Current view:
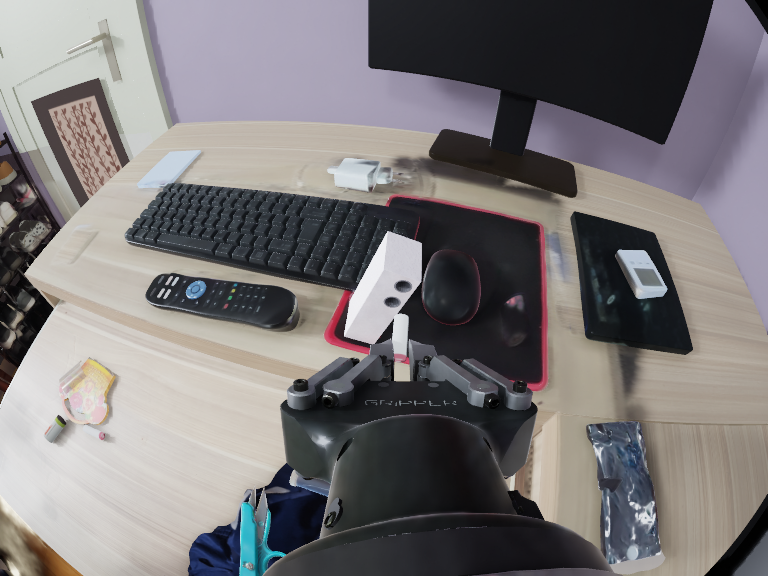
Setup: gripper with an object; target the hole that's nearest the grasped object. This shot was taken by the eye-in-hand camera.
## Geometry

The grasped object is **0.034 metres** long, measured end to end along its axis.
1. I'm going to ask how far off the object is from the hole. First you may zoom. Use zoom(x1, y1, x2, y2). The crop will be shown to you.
zoom(330, 250, 470, 390)
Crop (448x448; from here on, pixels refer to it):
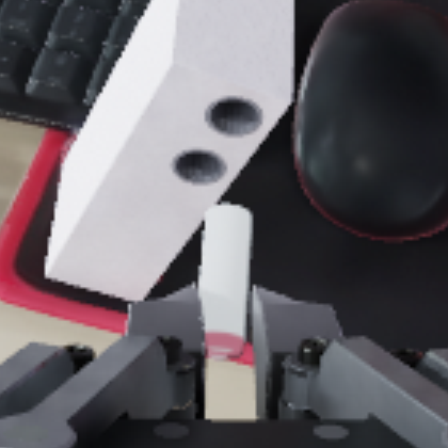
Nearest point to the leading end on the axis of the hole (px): (228, 210)

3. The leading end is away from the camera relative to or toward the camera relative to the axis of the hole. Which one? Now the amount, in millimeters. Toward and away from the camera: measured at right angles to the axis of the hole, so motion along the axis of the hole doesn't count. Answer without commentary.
0 mm
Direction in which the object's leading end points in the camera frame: [0.09, -0.83, 0.55]
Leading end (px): (229, 210)
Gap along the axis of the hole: 26 mm
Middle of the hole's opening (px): (234, 117)
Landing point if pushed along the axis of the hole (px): (234, 117)
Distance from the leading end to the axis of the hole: 0 mm
